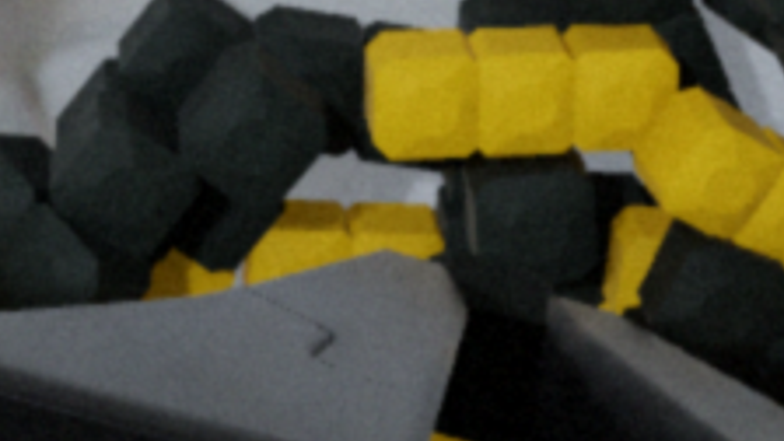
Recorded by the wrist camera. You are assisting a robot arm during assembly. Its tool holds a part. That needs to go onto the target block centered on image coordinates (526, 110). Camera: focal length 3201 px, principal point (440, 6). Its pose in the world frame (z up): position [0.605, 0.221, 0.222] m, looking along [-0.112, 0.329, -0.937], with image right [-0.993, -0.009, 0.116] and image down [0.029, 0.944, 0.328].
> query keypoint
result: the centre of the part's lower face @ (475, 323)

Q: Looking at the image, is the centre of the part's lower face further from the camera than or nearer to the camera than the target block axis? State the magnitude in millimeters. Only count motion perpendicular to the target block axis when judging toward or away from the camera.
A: 2.7 mm nearer

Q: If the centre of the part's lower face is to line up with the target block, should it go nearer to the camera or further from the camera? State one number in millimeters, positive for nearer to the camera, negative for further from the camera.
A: -2.7

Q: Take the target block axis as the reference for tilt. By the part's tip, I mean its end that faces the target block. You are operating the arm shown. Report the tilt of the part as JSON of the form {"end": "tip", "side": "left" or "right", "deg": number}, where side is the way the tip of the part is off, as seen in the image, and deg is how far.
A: {"end": "tip", "side": "right", "deg": 8.2}

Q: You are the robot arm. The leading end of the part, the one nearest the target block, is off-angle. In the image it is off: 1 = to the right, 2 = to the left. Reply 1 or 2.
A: 1

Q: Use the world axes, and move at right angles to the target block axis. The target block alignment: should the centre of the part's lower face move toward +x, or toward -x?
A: -x

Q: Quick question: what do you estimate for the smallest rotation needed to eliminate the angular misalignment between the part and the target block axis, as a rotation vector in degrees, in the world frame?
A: [3, -8, 0]

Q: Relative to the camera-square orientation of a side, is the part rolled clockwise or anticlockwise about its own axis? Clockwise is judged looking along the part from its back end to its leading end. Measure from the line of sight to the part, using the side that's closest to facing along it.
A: Clockwise

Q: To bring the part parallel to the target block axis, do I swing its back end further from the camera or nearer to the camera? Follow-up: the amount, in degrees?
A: 0.1° nearer

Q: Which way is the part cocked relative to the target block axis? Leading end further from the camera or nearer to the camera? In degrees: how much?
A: 0.1° nearer

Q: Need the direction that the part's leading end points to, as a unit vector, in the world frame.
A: [-0.13, -0.05, -0.99]

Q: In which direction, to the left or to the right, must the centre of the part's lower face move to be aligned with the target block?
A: Right

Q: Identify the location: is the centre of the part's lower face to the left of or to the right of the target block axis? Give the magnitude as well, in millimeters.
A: 7.5 mm left
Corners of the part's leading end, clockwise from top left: (428, 241), (567, 281), (522, 403), (385, 364)
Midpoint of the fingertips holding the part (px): (491, 341)
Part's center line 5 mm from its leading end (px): (475, 363)
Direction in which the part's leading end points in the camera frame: [0.02, -0.37, 0.93]
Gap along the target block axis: 34.6 mm
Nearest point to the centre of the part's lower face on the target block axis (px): (609, 320)
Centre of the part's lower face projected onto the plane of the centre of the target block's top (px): (412, 111)
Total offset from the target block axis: 8.0 mm
